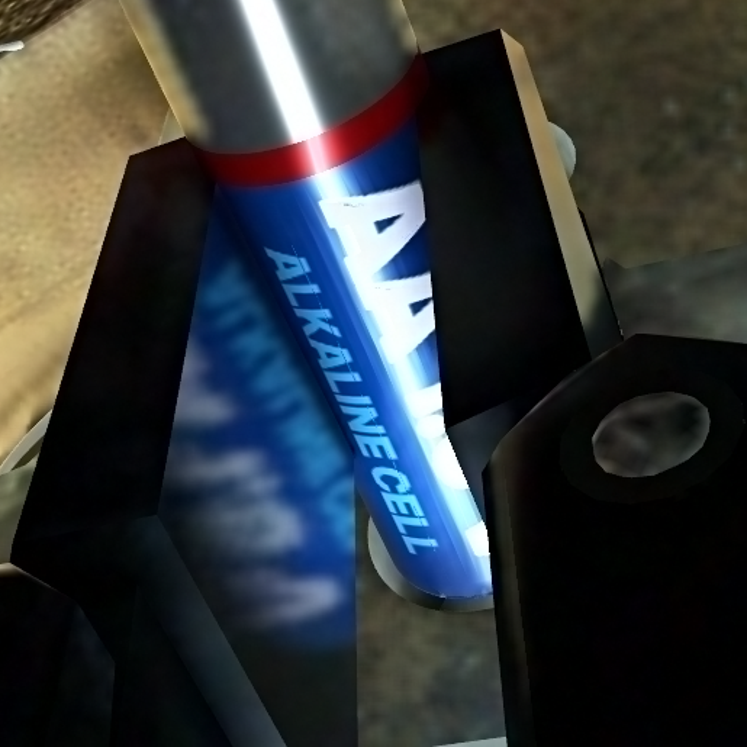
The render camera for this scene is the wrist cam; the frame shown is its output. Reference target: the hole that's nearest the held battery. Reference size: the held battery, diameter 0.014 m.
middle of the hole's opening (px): [480, 509]
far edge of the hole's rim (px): [444, 430]
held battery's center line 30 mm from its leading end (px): [335, 165]
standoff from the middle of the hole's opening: 8.3 mm
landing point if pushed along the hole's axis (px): [521, 593]
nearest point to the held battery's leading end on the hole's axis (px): [448, 438]
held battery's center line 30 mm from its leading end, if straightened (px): [343, 196]

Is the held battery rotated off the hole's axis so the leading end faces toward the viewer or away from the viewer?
toward

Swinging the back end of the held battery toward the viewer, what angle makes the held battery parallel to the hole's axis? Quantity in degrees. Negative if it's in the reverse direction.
6

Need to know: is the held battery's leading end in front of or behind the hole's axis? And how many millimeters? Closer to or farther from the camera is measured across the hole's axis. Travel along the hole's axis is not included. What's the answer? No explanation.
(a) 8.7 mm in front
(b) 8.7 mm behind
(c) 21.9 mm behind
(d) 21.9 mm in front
a
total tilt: 7°
